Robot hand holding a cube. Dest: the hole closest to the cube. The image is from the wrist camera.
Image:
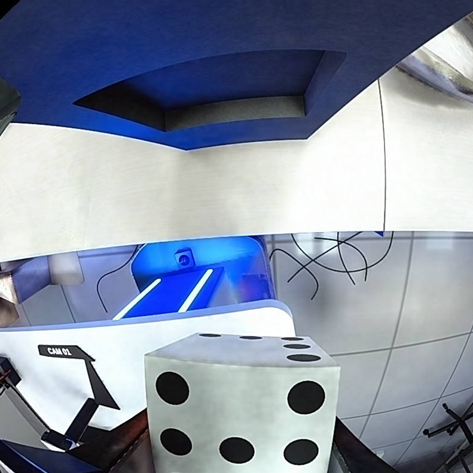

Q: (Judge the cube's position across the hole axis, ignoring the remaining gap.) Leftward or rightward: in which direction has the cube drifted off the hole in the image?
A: Rightward
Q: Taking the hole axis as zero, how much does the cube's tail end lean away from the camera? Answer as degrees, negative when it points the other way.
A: -28
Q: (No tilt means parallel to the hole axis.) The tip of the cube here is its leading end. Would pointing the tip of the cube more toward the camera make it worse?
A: No
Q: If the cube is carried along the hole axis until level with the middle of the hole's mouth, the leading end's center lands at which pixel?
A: (221, 96)
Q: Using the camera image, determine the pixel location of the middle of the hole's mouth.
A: (219, 101)
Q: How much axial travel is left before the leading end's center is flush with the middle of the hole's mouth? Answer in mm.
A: 87 mm
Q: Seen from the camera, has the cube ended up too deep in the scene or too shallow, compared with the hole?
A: Too shallow
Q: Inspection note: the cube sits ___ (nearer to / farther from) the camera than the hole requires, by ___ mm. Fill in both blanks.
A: Nearer to, 4 mm
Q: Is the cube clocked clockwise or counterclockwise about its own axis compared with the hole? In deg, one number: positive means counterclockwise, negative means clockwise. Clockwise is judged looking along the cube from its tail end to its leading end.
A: 0
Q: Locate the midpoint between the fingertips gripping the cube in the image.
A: (247, 406)
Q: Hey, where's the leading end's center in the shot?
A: (247, 345)
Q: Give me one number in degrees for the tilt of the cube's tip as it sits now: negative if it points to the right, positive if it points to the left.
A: -9°
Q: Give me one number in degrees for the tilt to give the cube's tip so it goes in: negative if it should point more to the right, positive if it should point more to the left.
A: +9°
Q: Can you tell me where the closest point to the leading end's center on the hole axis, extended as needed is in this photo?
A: (244, 338)
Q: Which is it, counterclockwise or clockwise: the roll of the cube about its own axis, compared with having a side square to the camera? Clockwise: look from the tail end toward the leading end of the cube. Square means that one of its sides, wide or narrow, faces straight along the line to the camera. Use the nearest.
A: Counterclockwise
